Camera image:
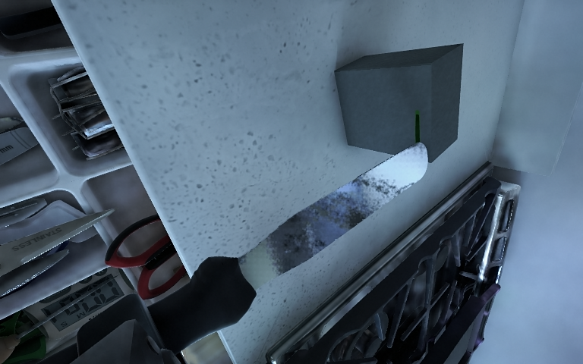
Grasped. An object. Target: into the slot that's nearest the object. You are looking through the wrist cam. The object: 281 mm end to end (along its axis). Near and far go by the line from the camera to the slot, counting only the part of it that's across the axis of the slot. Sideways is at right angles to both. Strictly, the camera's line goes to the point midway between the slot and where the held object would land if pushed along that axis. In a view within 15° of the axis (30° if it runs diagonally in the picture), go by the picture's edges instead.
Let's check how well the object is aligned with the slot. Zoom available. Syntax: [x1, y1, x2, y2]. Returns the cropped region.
[330, 70, 510, 250]
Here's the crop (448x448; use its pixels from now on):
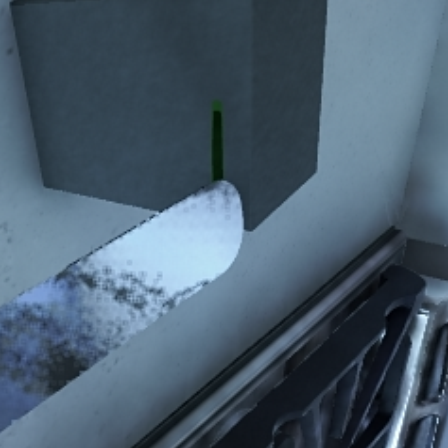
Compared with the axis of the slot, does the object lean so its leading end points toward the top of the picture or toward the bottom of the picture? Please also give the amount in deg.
6° down
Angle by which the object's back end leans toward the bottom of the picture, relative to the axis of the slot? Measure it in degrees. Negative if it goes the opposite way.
-6
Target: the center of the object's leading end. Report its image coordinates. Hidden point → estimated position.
x=241, y=213
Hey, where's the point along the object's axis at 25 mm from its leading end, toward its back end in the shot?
x=185, y=249
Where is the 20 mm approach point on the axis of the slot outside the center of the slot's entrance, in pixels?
x=179, y=188
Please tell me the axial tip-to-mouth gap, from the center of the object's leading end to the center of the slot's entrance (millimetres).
11
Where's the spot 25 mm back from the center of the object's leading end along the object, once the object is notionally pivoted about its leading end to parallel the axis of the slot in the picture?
x=191, y=257
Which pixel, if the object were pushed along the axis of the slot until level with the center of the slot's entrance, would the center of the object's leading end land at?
x=260, y=196
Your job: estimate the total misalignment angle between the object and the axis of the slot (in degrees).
6
